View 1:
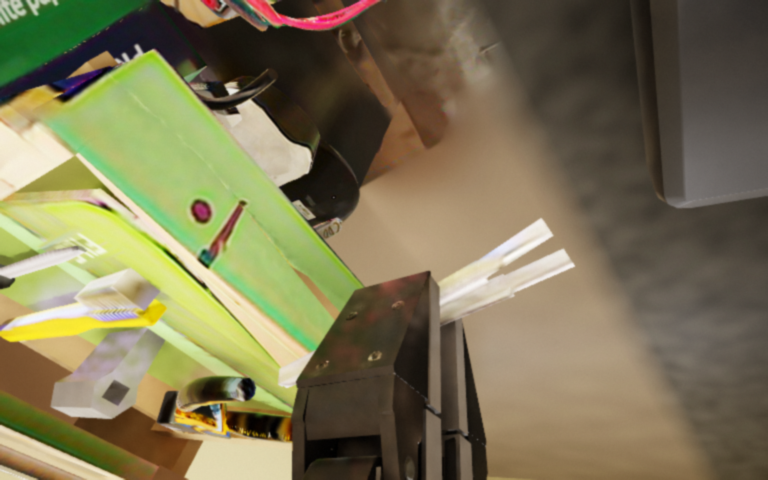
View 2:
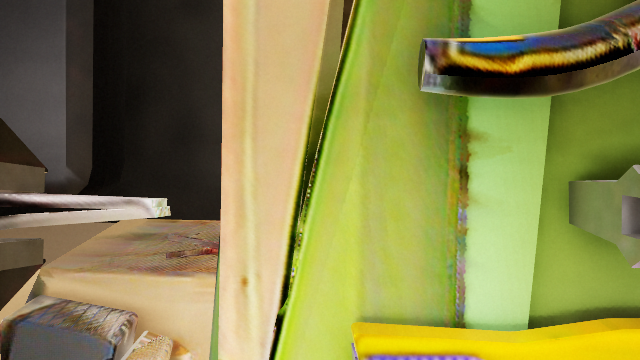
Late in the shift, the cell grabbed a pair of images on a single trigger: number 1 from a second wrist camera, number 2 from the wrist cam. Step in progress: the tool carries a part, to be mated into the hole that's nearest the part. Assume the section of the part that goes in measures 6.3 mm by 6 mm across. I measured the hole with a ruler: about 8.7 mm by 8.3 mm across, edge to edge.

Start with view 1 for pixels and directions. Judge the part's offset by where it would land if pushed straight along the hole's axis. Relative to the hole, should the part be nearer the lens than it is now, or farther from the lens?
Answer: Nearer
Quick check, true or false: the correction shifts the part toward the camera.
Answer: True
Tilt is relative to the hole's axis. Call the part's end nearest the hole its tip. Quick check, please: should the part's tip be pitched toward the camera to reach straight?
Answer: No
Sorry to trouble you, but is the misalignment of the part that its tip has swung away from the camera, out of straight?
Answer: No
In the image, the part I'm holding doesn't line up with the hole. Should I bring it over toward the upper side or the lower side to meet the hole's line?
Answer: lower
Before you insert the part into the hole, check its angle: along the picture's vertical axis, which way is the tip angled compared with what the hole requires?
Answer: Down
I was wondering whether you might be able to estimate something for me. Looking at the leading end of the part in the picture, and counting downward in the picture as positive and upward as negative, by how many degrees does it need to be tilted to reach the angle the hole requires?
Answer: -19.0°
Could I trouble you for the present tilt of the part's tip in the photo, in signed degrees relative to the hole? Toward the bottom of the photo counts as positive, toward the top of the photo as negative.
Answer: +19.0°
